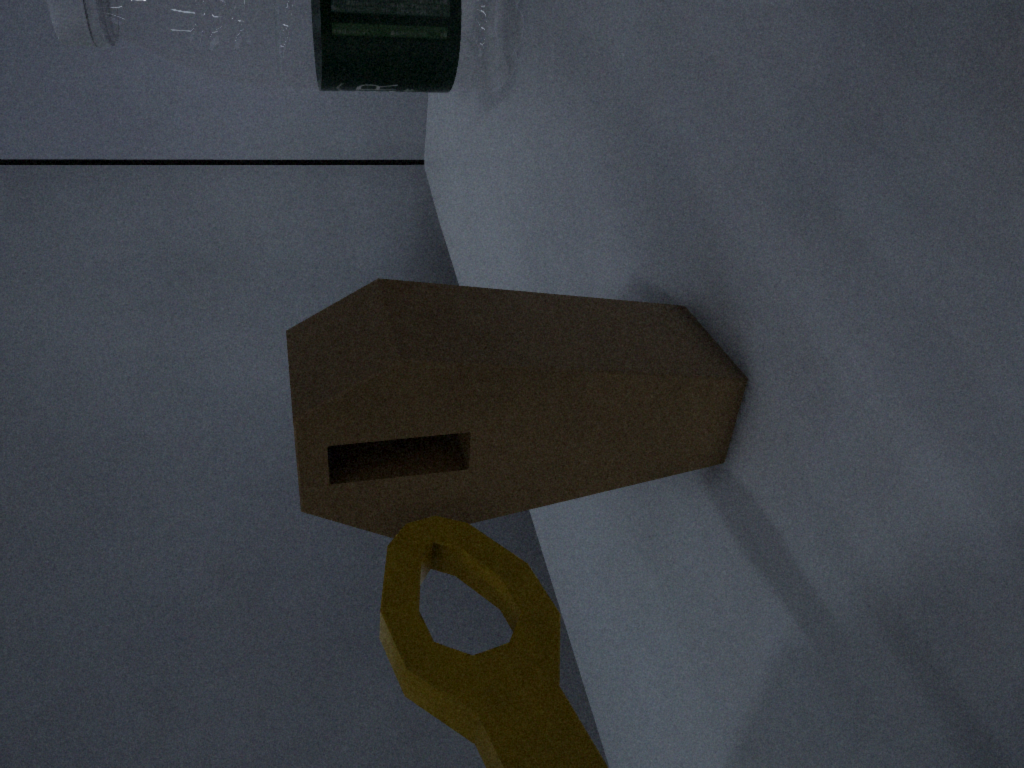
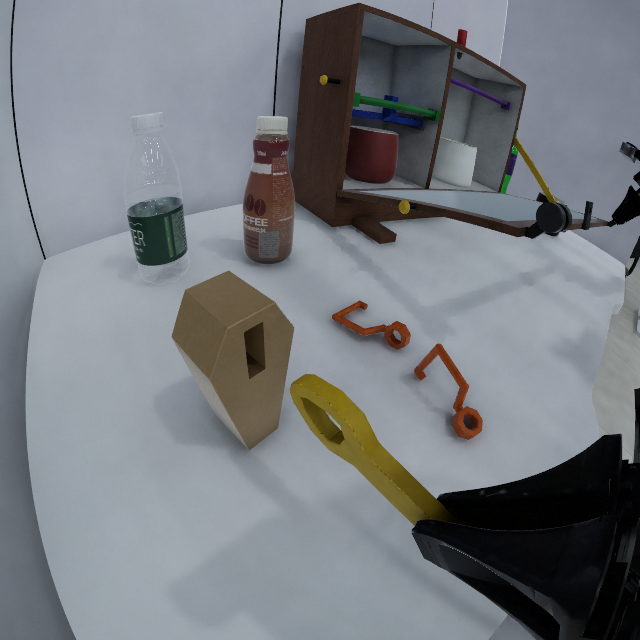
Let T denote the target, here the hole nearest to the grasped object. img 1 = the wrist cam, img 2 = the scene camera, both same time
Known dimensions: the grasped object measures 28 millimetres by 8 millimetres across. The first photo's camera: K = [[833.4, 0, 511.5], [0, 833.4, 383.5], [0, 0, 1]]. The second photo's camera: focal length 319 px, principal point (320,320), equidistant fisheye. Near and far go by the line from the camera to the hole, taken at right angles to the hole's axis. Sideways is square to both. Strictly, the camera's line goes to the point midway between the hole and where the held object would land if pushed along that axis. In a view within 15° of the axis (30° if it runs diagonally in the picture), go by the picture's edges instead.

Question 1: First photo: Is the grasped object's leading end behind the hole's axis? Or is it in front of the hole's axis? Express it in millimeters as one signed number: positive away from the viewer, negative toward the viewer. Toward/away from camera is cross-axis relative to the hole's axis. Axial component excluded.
-1.8
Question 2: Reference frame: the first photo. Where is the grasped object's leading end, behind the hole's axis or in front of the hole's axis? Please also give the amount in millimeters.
In front, 1.8 mm
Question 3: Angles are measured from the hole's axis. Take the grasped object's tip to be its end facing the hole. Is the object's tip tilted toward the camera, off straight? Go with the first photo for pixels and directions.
Yes.
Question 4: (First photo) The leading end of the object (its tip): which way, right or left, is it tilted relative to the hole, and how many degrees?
Left, 12°
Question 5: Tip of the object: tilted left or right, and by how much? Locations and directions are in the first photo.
Left by 12°
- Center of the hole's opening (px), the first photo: (400,458)
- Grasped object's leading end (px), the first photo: (419,533)
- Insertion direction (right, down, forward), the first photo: [-0.25, -0.56, 0.79]
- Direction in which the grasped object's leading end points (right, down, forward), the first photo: [-0.45, -0.57, 0.69]
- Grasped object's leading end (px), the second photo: (297,381)
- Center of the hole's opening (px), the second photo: (255,352)
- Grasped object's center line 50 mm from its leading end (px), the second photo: (382,470)
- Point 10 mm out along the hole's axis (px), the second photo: (270,364)
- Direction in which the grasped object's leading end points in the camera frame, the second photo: [-0.67, -0.65, 0.36]
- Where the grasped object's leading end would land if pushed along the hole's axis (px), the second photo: (258,350)
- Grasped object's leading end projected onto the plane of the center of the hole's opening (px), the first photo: (400,451)
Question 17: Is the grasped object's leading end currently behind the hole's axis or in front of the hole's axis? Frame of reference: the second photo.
Behind
